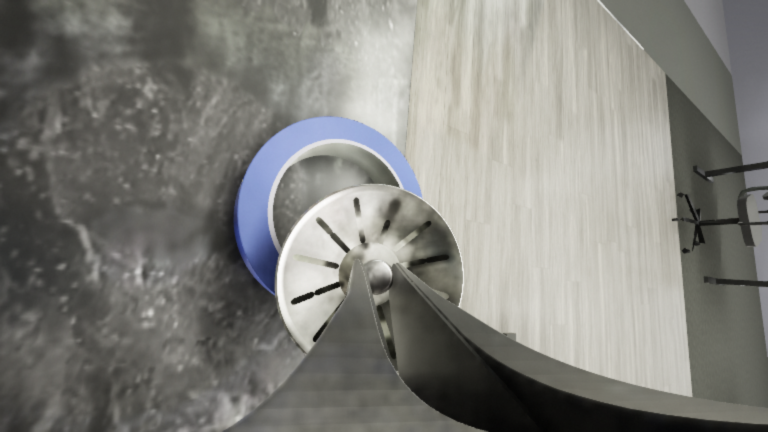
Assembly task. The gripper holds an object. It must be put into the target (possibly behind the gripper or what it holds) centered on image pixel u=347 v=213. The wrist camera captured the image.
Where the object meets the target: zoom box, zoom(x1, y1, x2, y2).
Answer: zoom(140, 32, 540, 432)
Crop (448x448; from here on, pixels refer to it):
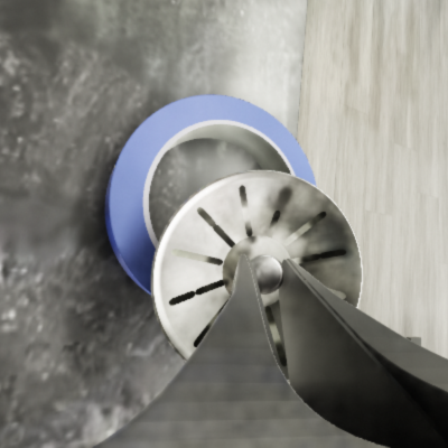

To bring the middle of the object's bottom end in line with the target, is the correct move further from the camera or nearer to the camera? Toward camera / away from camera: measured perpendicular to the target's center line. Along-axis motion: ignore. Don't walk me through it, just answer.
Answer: nearer

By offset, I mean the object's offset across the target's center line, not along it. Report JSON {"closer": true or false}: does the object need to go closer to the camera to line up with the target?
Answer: {"closer": true}

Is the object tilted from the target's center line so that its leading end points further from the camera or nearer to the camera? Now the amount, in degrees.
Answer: 19° further

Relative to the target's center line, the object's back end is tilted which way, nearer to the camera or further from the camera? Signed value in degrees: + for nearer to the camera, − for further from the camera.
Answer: 19

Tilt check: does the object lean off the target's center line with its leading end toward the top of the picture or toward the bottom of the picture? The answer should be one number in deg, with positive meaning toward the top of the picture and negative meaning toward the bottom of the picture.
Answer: 2

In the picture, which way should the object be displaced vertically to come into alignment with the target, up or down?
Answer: Up

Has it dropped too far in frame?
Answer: Yes

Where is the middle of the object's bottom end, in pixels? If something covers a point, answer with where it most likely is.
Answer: [257, 270]

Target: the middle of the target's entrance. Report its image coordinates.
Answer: [232, 202]

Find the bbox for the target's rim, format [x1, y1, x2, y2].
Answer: [148, 123, 298, 285]

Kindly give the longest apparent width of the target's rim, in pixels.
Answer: 162

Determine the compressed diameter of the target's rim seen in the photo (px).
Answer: 148

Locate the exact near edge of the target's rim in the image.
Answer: [147, 203]

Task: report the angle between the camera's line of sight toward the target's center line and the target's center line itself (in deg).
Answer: 25

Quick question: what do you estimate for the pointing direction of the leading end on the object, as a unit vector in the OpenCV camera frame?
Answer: [-0.21, 0.05, 0.98]

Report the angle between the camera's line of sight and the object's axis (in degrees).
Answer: 12

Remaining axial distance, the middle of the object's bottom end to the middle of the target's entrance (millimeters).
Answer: 16 mm

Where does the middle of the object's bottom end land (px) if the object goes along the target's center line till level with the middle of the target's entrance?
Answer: [241, 268]

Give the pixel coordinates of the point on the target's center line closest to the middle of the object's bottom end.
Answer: [247, 198]
